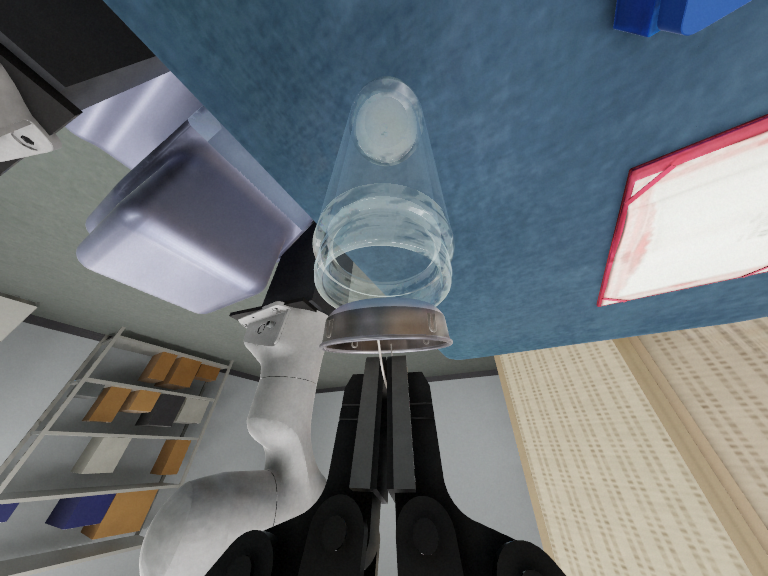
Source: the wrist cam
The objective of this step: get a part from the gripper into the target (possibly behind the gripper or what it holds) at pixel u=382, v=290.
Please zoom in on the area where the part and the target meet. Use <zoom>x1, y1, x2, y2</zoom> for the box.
<zoom>290, 210, 520, 440</zoom>
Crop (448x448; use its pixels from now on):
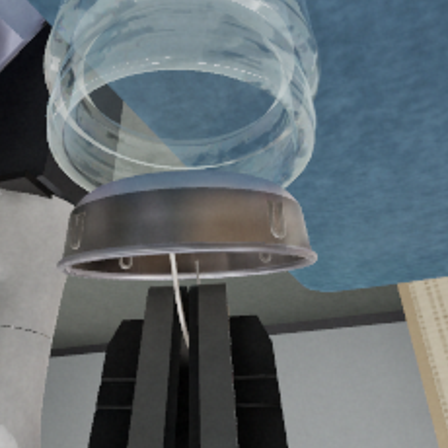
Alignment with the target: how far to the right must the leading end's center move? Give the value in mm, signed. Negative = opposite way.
-1.2
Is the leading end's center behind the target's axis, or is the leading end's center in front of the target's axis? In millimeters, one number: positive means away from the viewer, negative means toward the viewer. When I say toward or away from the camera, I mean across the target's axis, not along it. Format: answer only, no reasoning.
2.4
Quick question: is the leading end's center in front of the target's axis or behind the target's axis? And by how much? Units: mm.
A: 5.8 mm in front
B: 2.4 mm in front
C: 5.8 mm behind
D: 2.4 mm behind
D
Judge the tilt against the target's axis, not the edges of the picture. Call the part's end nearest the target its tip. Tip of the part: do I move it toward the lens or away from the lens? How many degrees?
Away from the lens, 15°
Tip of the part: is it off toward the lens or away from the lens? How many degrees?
Toward the lens, 15°
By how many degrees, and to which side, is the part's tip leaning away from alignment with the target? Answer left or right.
3 degrees, left
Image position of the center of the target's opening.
(180, 156)
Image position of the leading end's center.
(185, 197)
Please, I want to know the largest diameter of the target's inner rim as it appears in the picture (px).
237
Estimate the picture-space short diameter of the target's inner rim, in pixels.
139
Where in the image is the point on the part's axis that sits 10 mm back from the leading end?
(186, 243)
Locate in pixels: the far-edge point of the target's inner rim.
(179, 211)
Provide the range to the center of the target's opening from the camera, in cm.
9.9 cm
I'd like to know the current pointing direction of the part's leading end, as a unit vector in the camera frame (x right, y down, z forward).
[-0.03, -0.94, 0.35]
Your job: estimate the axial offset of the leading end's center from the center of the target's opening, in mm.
9.1
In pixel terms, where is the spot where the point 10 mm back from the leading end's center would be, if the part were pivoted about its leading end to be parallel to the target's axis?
(184, 240)
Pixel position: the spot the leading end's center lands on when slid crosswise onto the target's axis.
(179, 191)
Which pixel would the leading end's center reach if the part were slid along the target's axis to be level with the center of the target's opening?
(185, 162)
